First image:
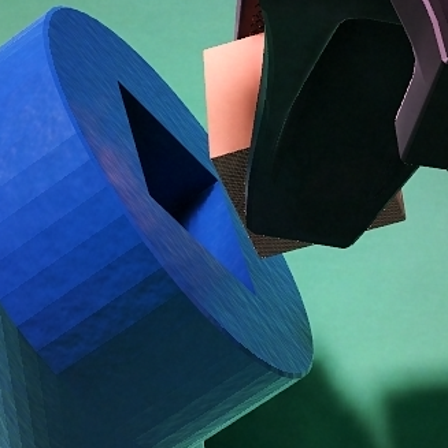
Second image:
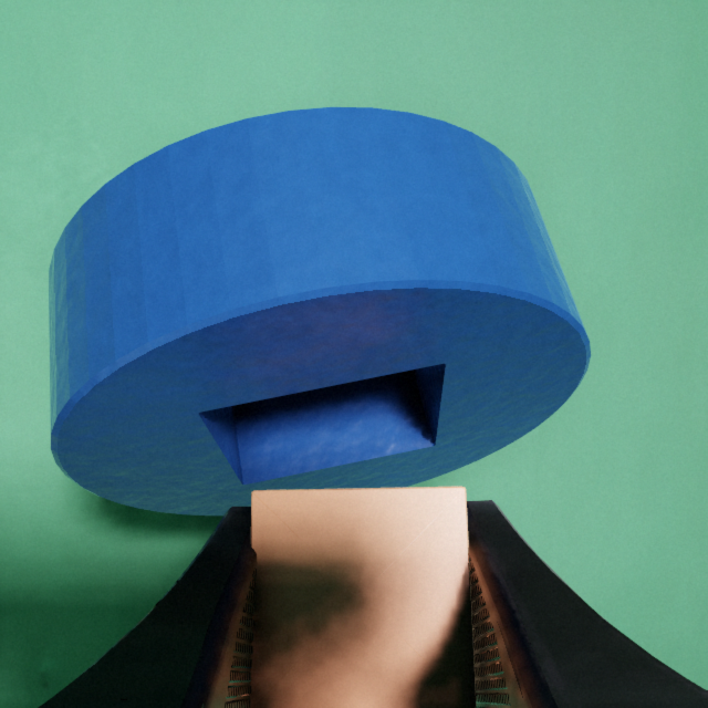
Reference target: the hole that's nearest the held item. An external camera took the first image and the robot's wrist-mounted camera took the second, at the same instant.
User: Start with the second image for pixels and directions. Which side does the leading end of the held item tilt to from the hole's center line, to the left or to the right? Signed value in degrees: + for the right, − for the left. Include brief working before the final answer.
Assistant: Leading end at (361, 490)
20 mm back along its center line: (363, 621)
If it were straight, that would be at (387, 618)
The difference has a component of 23.9 px to the left
At about 6.56 px/mm, that's 23.9 / 6.56 = 3.6 mm
Its tail end leans asin(3.6 / 20) = 10° that way, so its leading end points to the right
So: 10
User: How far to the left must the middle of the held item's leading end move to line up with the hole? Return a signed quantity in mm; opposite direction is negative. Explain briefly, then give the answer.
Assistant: Leading end at (361, 490), hole at (332, 431)
Gap along the axis ≈ 10.3 mm
Pushed straight in, it lands at (349, 432)
Its miss has a component of 16.4 px to the right
Scale that way ≈ 6.03 px/mm
Offset = 16.4 / 6.03 = 2.7 mm
So: 2.7
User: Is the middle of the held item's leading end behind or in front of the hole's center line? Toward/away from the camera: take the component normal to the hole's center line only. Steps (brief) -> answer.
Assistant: The second image: leading end at (361, 490), hole at (332, 431)
The first image: leading end at (231, 154), hole at (186, 187)
Let g be the gap along the axis, d the offset away from the second image's camera, and s the offset to the right in the second image
s ≈ 2.7 mm
In the second image it looks 10.2 mm out along the axis: 0.93 g + 0.36 d = 10.2
In the first image it looks -0.3 mm across the axis (down is positive): 0.78 d - 0.62 s = -0.3
Solving: g = 10.3 mm, d = 1.8 mm
So: Behind
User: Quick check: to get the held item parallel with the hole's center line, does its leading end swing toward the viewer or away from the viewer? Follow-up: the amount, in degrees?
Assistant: 15 degrees away
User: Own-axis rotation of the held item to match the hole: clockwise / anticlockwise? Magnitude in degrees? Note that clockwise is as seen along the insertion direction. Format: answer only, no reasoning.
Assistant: 1 degree clockwise
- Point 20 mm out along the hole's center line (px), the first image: (269, 129)
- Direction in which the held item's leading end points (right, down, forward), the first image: [-0.94, 0.26, 0.22]
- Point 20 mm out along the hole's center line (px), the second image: (355, 551)
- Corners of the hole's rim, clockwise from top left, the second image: (197, 412), (445, 363), (435, 445), (242, 485)
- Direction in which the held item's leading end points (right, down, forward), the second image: [-0.02, -0.98, 0.20]
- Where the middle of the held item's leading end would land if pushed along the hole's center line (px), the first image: (188, 183)
